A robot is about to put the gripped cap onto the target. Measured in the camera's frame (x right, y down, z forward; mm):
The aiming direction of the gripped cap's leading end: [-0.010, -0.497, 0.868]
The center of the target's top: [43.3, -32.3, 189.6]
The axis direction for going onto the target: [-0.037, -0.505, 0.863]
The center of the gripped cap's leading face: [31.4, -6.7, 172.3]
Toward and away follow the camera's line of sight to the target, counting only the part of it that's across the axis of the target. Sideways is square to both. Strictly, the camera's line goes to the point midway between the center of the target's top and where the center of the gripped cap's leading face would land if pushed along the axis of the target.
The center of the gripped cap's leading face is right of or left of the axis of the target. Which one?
Left

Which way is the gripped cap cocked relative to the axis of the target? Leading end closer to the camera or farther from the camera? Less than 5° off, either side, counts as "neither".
neither

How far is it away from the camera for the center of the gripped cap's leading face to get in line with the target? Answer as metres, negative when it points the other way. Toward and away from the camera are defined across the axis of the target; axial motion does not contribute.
-0.005

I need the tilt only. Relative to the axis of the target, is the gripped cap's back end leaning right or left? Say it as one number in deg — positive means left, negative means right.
1
